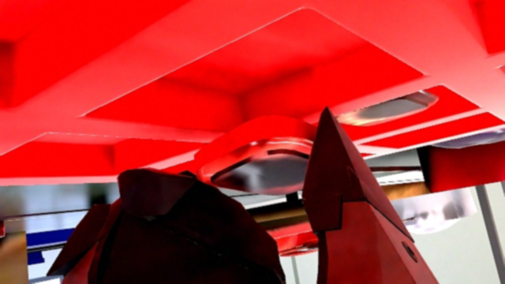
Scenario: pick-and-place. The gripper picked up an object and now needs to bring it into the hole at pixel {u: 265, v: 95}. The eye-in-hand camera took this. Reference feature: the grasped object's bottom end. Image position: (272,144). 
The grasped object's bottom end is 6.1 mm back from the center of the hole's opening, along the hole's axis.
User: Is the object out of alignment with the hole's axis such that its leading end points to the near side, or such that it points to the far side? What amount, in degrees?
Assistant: Far side, 12°
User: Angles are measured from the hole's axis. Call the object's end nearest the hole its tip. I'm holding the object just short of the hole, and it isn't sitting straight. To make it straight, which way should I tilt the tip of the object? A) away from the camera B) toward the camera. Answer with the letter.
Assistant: B
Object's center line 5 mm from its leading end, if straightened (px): (276,162)
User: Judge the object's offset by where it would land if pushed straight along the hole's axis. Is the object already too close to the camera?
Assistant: No
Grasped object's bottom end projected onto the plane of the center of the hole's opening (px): (269,123)
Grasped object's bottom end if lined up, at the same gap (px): (270,123)
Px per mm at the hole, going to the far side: 1.4
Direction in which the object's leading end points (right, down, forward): [-0.14, -0.91, 0.39]
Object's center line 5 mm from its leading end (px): (276,161)
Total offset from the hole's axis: 26.3 mm
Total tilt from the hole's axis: 12°
